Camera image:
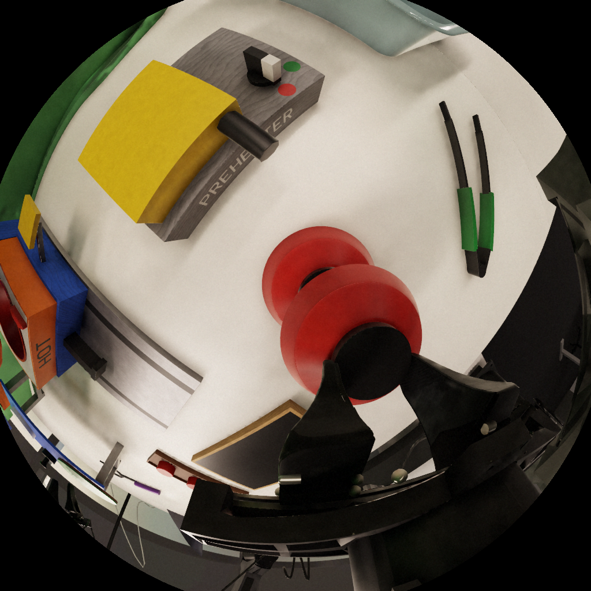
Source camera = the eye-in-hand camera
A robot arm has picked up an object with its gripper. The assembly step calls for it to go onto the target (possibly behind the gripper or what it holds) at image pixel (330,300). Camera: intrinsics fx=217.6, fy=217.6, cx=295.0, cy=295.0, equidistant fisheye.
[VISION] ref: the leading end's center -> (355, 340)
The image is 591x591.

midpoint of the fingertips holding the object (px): (368, 369)
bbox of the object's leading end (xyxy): [280, 264, 419, 400]
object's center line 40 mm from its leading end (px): (374, 366)
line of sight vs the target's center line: 22°
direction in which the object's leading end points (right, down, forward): [-0.01, -0.17, 0.99]
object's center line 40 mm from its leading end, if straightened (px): (375, 374)
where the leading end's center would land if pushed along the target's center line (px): (349, 329)
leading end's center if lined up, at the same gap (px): (334, 308)
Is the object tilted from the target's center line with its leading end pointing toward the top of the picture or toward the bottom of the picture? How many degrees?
down, 7°
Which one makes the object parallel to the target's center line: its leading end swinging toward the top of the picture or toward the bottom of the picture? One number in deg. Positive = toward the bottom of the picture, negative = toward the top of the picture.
-7
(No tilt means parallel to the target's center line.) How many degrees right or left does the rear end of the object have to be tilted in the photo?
2° right.
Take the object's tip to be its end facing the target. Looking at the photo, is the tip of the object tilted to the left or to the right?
To the right.
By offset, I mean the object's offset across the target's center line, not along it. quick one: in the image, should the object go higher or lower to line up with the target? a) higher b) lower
a
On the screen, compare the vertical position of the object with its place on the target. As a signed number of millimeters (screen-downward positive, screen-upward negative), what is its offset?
+24.2 mm
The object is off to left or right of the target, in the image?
Right
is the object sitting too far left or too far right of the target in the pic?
too far right
